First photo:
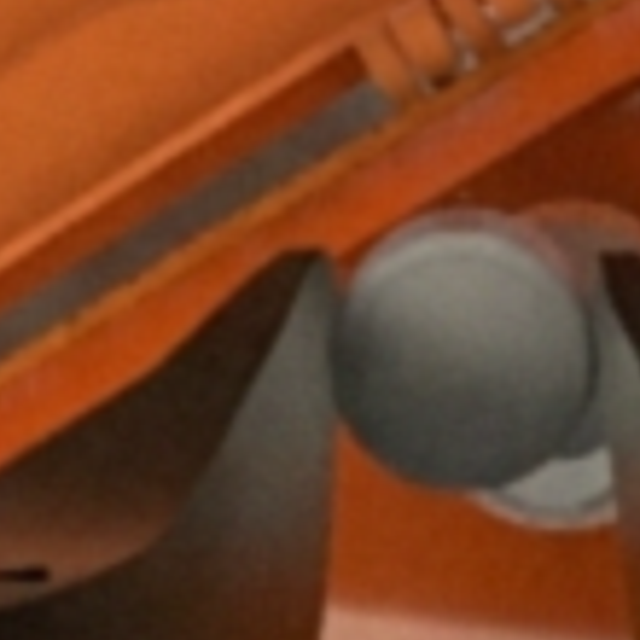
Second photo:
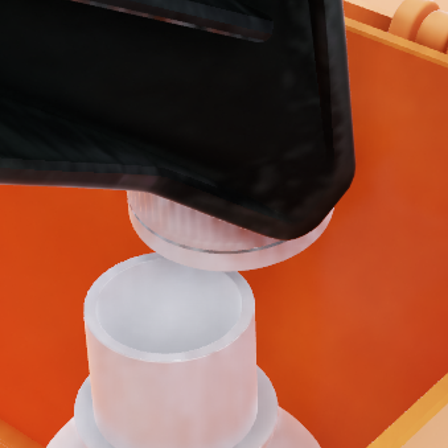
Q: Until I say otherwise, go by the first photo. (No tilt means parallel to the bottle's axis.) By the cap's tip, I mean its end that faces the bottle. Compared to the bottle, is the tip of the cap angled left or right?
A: Left.
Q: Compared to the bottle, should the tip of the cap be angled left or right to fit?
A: Right.
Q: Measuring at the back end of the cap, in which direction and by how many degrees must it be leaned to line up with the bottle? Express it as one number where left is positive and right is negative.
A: +4°
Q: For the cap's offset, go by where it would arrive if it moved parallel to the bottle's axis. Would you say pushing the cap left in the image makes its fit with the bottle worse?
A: Yes
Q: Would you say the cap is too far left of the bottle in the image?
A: Yes
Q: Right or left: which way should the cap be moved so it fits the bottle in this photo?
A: right
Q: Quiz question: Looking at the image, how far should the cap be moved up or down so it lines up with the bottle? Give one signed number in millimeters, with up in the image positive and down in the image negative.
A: -12.3 mm
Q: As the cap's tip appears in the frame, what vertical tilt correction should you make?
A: Tip tilted down
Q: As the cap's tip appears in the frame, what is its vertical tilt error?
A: Tip tilted up
